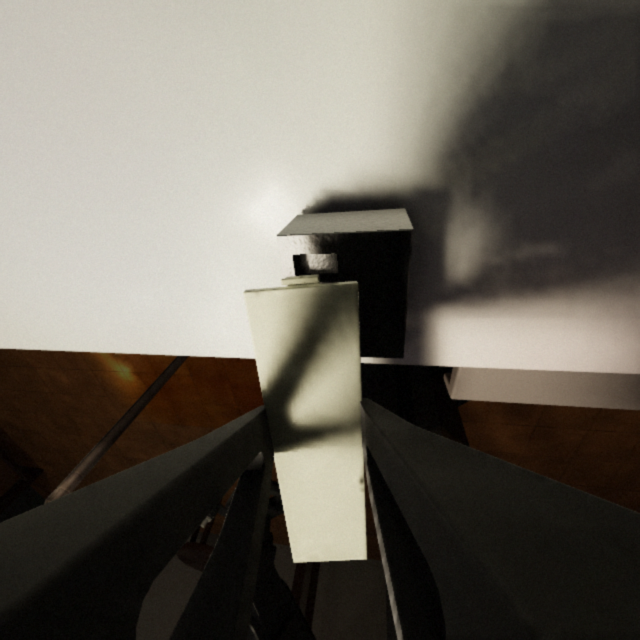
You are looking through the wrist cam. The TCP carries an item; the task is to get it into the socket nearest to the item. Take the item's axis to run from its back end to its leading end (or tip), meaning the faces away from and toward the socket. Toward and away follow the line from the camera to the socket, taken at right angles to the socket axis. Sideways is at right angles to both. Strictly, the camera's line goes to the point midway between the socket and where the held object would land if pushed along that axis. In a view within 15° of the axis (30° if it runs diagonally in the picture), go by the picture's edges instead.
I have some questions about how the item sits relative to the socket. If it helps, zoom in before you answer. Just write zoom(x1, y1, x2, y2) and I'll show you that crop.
zoom(270, 230, 380, 340)
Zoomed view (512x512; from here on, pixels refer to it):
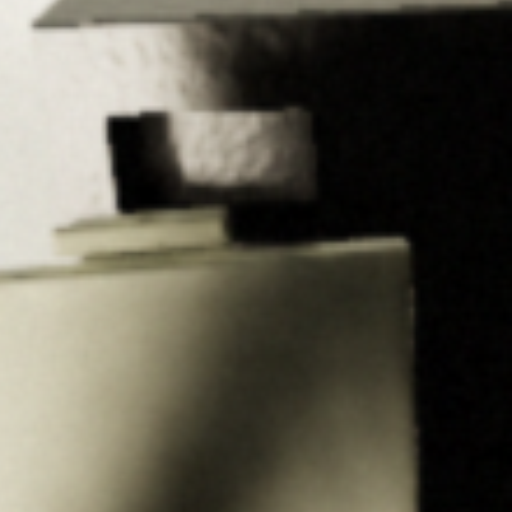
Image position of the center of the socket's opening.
(213, 179)
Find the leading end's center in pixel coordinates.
(155, 234)
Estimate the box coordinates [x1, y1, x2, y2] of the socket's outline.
[103, 108, 320, 245]
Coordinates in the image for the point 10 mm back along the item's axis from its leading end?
(145, 278)
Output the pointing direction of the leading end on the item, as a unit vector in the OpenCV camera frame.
[0.00, -0.37, 0.93]
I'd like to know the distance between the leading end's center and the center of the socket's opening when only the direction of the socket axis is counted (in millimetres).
13.5
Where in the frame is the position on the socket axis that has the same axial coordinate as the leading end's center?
(175, 259)
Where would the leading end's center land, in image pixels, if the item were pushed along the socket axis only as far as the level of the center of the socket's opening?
(195, 156)
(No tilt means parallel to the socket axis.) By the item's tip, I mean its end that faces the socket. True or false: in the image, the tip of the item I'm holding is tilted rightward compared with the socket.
False
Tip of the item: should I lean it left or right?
Right.
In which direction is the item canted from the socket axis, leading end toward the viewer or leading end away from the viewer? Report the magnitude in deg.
13.1 deg away
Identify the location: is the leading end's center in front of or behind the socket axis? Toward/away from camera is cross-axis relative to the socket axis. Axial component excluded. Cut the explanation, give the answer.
in front
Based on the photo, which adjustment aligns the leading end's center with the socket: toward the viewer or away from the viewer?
away
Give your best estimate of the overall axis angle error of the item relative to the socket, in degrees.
13.7
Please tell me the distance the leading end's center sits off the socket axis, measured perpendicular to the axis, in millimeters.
2.1
